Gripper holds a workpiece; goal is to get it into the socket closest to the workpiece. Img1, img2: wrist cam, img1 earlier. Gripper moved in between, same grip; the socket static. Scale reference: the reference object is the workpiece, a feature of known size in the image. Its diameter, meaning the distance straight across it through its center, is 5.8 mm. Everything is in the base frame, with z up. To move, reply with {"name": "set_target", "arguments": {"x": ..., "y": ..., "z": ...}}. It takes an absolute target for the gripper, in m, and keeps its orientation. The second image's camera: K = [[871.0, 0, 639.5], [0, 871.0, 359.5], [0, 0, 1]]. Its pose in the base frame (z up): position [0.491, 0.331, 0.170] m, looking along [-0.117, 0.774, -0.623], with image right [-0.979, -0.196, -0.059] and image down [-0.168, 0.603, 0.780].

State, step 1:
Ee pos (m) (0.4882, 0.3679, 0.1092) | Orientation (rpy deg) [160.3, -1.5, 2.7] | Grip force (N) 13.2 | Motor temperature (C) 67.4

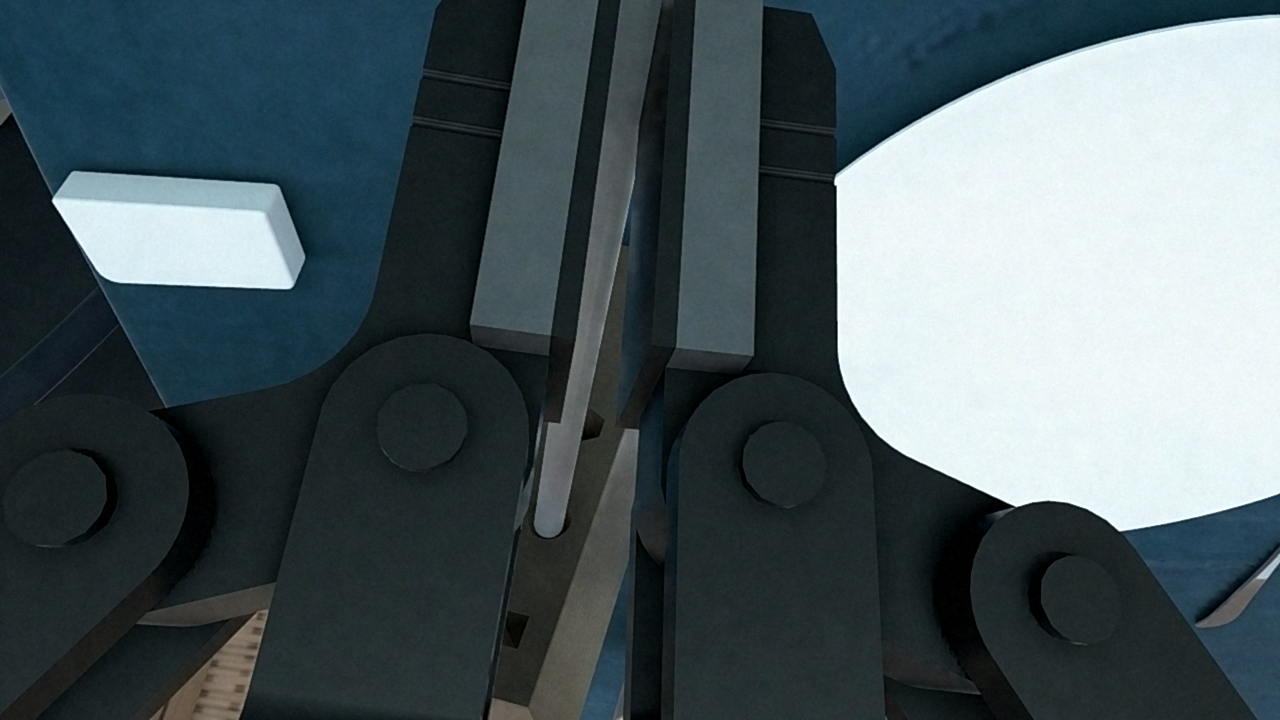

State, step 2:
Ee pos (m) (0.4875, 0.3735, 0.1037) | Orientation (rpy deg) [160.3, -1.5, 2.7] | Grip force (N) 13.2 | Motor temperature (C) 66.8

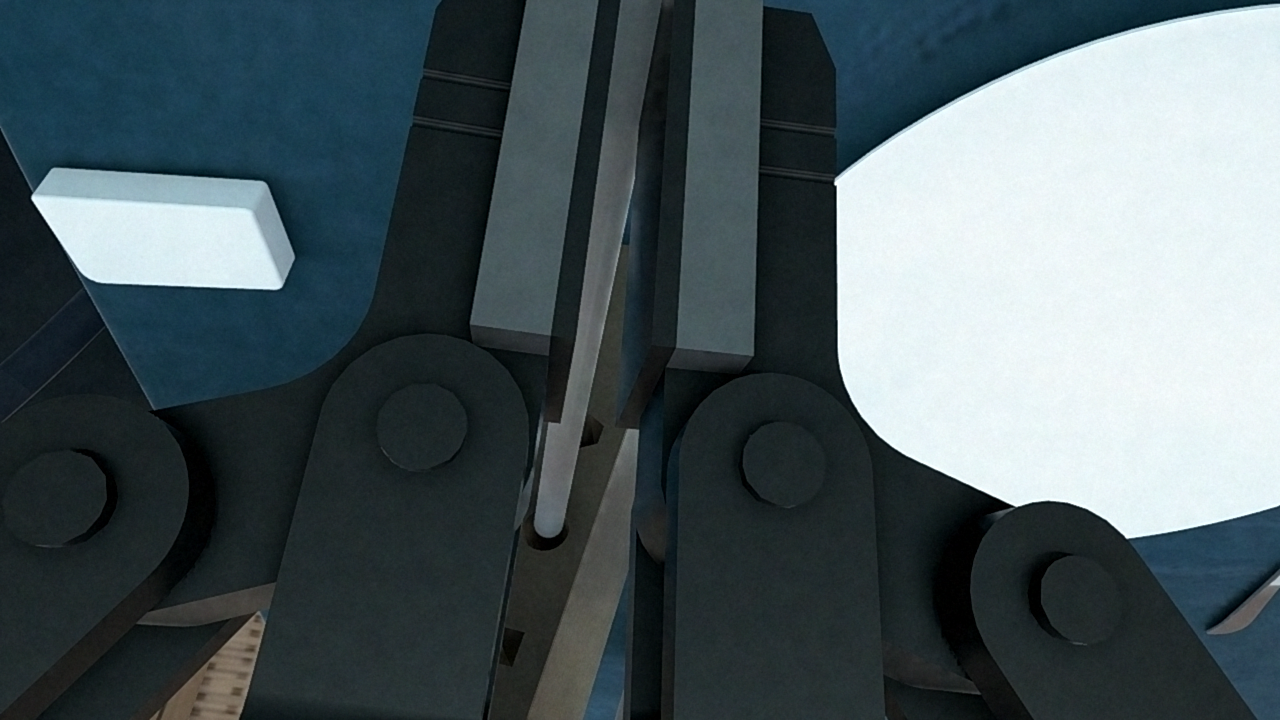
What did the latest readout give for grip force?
13.2 N
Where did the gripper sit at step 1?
(0.4882, 0.3679, 0.1092)
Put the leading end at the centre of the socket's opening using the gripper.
{"name": "set_target", "arguments": {"x": 0.4878, "y": 0.3760, "z": 0.1034}}
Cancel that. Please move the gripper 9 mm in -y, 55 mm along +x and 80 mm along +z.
{"name": "set_target", "arguments": {"x": 0.5425, "y": 0.3645, "z": 0.1837}}
